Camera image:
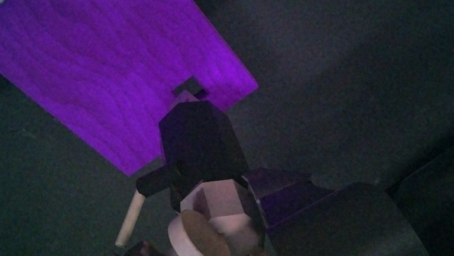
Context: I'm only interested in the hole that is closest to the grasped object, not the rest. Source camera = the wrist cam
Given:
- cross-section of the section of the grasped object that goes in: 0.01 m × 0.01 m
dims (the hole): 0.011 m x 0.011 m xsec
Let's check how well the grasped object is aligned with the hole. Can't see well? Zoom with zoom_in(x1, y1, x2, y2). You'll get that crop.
zoom_in(110, 50, 220, 160)
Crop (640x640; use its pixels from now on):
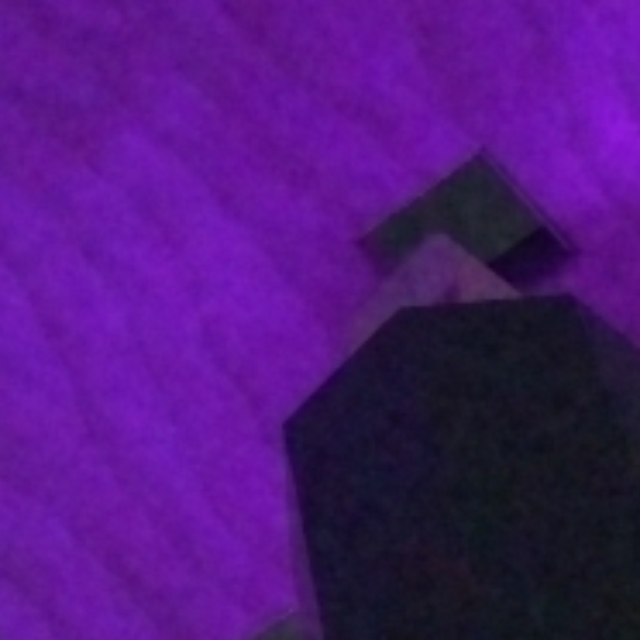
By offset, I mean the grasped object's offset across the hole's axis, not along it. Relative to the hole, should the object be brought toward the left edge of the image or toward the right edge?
It should be brought toward the right edge.
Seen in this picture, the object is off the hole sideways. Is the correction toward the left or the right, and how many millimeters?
Toward the right, 2.9 mm
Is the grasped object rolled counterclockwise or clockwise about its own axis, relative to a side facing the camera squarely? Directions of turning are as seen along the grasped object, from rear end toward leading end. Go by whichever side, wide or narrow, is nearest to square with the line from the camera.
Counterclockwise
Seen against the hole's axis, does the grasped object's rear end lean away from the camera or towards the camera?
Towards
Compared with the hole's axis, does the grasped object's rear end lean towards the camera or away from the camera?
Towards
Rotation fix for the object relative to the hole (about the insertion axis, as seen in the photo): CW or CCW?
CW
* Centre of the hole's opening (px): (464, 251)
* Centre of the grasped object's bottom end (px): (434, 291)
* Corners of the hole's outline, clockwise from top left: (351, 246), (482, 153), (575, 256), (447, 345)
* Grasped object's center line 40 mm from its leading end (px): (529, 615)
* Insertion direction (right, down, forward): [-0.22, -0.60, 0.77]
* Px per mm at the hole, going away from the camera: 11.5
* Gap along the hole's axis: 0.35 cm
